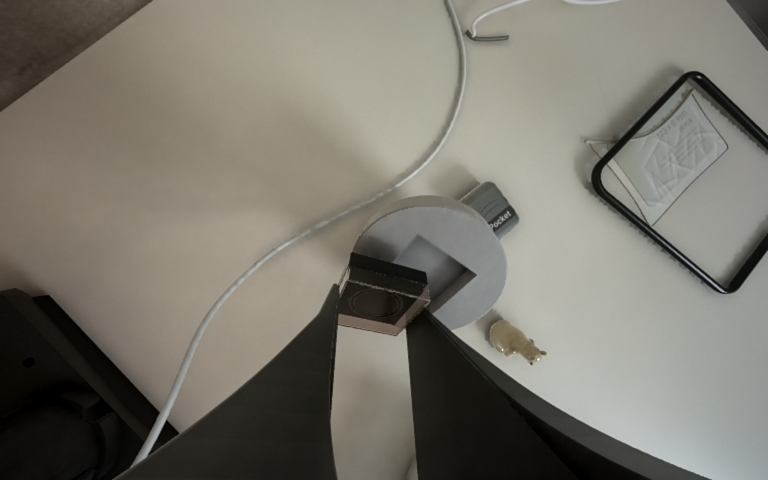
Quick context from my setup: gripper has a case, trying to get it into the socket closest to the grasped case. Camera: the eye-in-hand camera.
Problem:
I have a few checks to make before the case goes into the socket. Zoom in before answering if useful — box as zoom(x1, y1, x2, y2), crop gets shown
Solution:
zoom(200, 120, 530, 450)
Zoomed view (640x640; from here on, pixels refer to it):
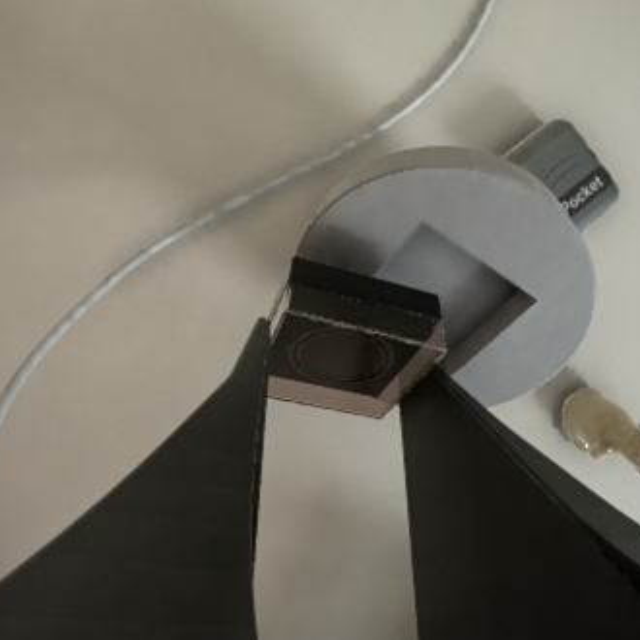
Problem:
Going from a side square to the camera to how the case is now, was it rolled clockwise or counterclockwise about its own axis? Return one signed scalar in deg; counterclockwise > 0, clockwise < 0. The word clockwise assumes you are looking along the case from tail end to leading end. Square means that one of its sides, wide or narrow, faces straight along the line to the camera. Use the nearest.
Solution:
-18
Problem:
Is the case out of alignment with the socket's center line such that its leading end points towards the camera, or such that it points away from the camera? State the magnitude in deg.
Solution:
Towards, 15°
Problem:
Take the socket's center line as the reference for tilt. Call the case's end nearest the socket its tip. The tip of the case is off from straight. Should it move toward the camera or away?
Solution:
away
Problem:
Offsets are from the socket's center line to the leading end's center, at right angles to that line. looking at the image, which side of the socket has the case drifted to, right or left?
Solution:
left
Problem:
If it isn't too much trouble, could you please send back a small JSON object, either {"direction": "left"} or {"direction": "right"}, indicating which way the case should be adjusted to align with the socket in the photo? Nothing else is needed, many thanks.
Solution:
{"direction": "right"}
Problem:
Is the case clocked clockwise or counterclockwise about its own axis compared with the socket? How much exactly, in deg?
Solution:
Counterclockwise, 12°
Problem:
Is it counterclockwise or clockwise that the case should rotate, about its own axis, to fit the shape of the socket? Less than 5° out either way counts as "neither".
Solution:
Clockwise
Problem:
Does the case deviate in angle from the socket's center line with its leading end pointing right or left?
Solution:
Left
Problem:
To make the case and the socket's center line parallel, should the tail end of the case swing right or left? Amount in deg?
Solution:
Left, 8°
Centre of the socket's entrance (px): [435, 308]
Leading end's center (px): [343, 318]
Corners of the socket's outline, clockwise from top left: [422, 219], [539, 301], [445, 381], [340, 314]
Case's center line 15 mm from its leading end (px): [340, 364]
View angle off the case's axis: 54°
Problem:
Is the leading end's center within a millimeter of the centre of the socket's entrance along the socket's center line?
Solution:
No
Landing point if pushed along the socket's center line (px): [348, 295]
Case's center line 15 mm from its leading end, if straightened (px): [333, 353]
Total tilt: 17°
